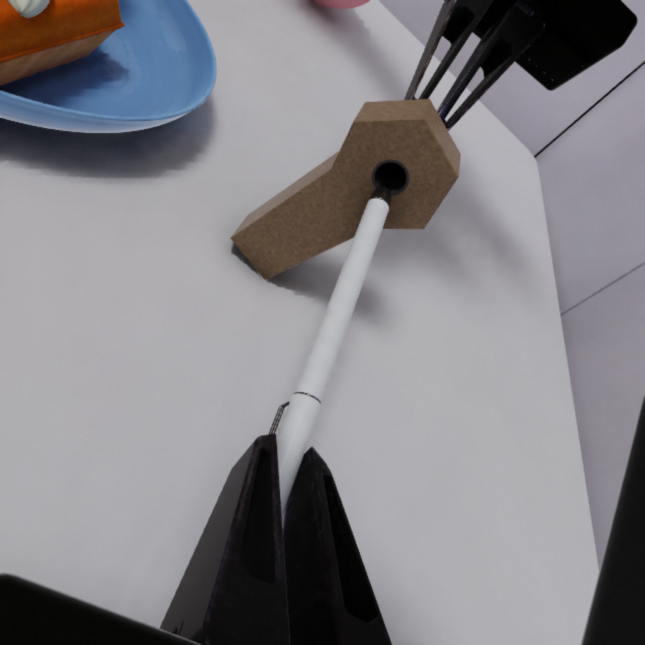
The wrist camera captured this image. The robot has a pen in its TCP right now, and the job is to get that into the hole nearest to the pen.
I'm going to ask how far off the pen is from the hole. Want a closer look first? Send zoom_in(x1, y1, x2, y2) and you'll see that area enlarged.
zoom_in(320, 130, 450, 260)
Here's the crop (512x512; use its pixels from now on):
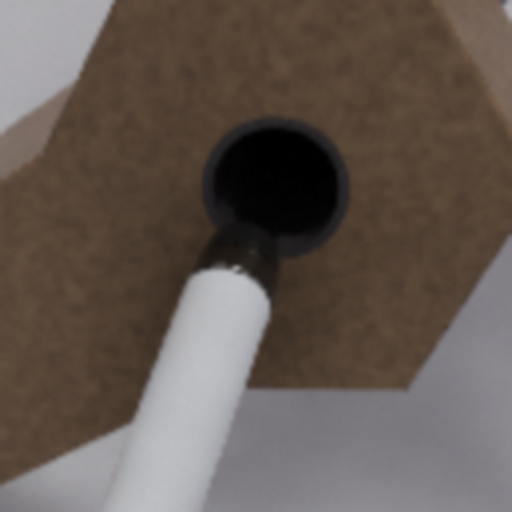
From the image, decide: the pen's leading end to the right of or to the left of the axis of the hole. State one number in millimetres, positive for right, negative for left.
-0.8
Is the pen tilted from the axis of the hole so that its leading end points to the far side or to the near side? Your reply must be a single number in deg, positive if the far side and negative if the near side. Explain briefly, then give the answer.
If it were straight, the pen would be seen about 25° from end-on
It's seen about 46° from end-on
Its back end leans 46 - 25 = 21° to the far side, so its leading end points to the near side
Final answer: -21
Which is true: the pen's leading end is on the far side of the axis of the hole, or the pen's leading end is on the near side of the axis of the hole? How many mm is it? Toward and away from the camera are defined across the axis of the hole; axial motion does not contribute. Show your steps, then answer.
Leading end at (251, 236), hole at (275, 189)
Gap along the axis ≈ 5.0 mm
Pushed straight in, it lands at (258, 215)
Its miss has a component of 29.8 px to the far side
Scale that way ≈ 9.54 px/mm
Offset = 29.8 / 9.54 = 3.1 mm
Final answer: Far side, 3.1 mm
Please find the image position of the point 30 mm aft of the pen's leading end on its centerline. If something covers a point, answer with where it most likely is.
(166, 465)
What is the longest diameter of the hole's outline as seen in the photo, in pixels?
127 px
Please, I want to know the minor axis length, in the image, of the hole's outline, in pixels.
121 px
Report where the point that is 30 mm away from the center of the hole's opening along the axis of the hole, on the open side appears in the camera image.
(228, 325)
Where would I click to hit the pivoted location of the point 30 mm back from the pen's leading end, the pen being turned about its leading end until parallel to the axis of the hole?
(200, 379)
